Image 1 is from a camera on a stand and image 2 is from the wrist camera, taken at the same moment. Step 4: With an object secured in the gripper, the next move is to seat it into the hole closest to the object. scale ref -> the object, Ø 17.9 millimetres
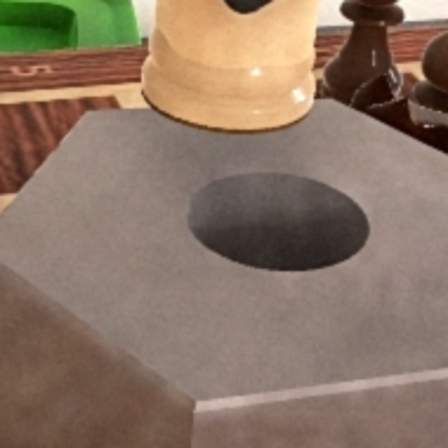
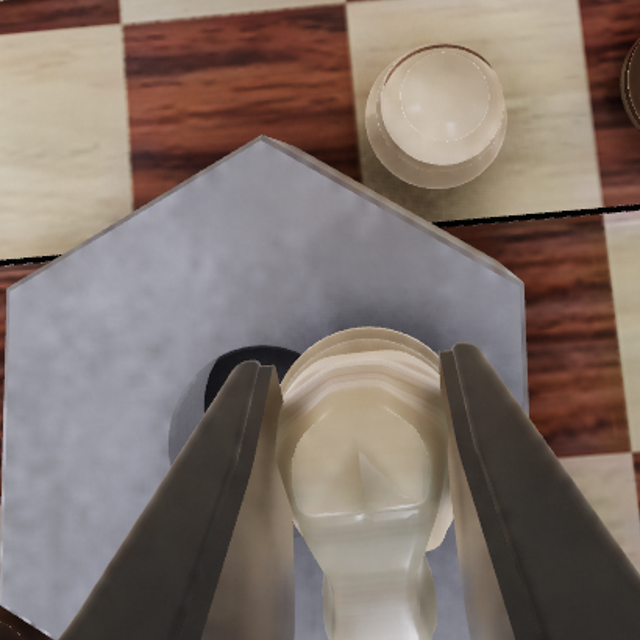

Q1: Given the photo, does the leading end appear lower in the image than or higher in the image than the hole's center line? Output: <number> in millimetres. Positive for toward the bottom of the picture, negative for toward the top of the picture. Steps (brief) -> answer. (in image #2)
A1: Leading end at (369, 426), hole at (262, 443)
Gap along the axis ≈ 8.7 mm
Pushed straight in, it lands at (372, 409)
Its miss has a component of 35.1 px toward the top of the picture
Scale that way ≈ 10.7 px/mm
Offset = 35.1 / 10.7 = 3.3 mm
Answer: -3.3
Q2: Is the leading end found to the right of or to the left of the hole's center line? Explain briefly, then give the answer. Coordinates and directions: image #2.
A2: Leading end at (369, 426), hole at (262, 443)
Gap along the axis ≈ 8.7 mm
Pushed straight in, it lands at (372, 409)
Its miss has a component of 110.0 px to the right
Scale that way ≈ 10.23 px/mm
Offset = 110.0 / 10.23 = 10.8 mm
Answer: Right
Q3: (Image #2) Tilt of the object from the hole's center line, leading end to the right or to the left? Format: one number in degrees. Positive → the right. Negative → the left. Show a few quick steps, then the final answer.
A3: Leading end at (369, 426)
30 mm back along its center line: (368, 523)
If it were straight, that would be at (356, 512)
The difference has a component of 11.6 px to the right
At about 14.98 px/mm, that's 11.6 / 14.98 = 0.8 mm
Its rear end leans asin(0.8 / 30) = 2° that way, so its leading end points to the left
Answer: -2
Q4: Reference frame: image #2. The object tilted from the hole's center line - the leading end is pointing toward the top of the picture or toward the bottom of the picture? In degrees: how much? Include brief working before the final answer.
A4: Leading end at (369, 426)
30 mm back along its center line: (368, 523)
If it were straight, that would be at (356, 512)
The difference has a component of 10.7 px toward the bottom of the picture
At about 15.81 px/mm, that's 10.7 / 15.81 = 0.7 mm
Its rear end leans asin(0.7 / 30) = 1° that way, so its leading end points toward the top of the picture
Answer: Up, 1 degree
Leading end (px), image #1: (227, 95)
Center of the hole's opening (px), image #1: (278, 218)
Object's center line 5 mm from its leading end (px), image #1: (232, 51)
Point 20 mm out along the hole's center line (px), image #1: (299, 37)
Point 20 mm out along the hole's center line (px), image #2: (234, 493)
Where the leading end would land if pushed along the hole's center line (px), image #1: (220, 167)
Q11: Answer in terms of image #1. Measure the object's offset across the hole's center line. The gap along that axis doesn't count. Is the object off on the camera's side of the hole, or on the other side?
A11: the other side
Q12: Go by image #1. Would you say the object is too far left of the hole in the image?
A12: Yes
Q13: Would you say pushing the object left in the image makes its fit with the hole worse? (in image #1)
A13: Yes
